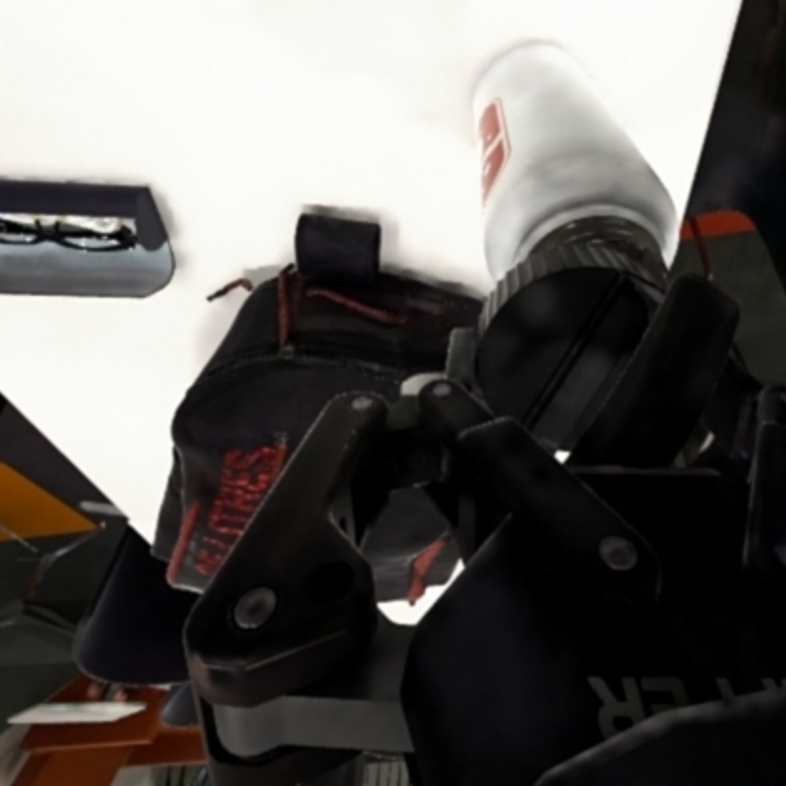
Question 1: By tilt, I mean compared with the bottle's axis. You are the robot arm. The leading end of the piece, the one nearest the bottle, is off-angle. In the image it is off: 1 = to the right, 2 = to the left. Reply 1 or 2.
2
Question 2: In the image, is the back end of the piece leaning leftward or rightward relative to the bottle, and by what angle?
Rightward, 3°
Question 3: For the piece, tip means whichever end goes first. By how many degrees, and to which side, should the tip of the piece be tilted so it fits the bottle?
3° to the right
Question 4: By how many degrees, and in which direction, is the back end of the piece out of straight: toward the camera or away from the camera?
17°, toward the camera
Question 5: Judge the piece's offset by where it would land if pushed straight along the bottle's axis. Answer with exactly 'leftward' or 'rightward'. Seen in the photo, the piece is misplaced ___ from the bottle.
leftward
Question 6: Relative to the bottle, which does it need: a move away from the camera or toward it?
away
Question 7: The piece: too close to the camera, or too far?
Too close
